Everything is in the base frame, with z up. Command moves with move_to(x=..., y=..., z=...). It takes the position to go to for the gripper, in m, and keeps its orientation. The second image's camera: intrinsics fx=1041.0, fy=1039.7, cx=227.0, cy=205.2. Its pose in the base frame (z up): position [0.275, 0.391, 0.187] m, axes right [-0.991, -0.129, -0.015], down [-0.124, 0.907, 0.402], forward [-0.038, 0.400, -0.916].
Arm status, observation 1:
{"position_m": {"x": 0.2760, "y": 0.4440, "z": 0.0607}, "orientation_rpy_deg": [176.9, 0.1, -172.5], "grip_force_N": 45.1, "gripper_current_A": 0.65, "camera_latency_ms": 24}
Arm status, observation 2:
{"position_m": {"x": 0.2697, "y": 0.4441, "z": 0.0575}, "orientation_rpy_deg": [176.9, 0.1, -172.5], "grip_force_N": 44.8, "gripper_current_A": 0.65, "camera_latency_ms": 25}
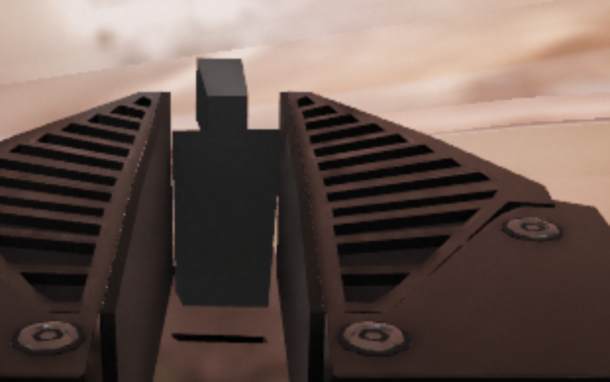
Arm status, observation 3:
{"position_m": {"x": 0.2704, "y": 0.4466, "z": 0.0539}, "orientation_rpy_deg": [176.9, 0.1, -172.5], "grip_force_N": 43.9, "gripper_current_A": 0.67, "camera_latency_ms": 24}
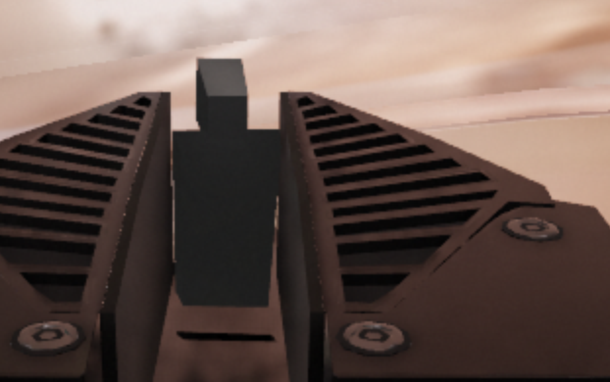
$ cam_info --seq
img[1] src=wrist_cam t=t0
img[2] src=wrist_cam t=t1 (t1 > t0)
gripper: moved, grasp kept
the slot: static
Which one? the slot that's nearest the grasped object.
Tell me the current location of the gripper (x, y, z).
{"x": 0.2704, "y": 0.4466, "z": 0.0539}

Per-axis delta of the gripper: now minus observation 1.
{"x": -0.0056, "y": 0.0026, "z": -0.0068}

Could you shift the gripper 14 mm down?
move_to(x=0.2704, y=0.4466, z=0.0399)
